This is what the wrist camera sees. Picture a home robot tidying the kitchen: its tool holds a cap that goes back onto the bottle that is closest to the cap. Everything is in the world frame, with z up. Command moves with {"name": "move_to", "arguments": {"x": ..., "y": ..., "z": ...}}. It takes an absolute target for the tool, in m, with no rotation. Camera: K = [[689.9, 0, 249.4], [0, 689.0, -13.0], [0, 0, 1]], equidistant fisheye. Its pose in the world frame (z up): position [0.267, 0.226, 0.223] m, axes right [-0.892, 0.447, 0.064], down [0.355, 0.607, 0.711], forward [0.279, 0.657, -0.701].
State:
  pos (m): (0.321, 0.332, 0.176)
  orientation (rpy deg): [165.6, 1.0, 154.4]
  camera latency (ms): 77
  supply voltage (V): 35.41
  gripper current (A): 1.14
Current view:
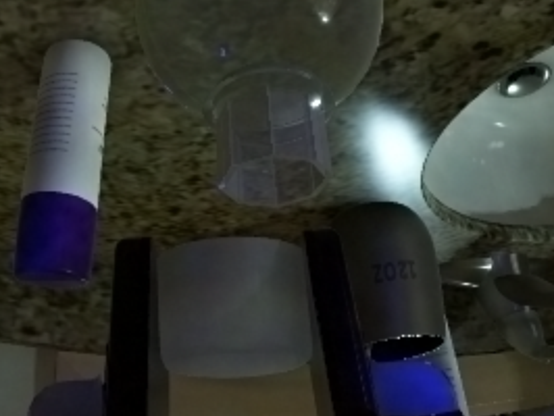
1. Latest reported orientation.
[165.6, 1.0, 154.4]
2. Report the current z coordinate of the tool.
0.176 m
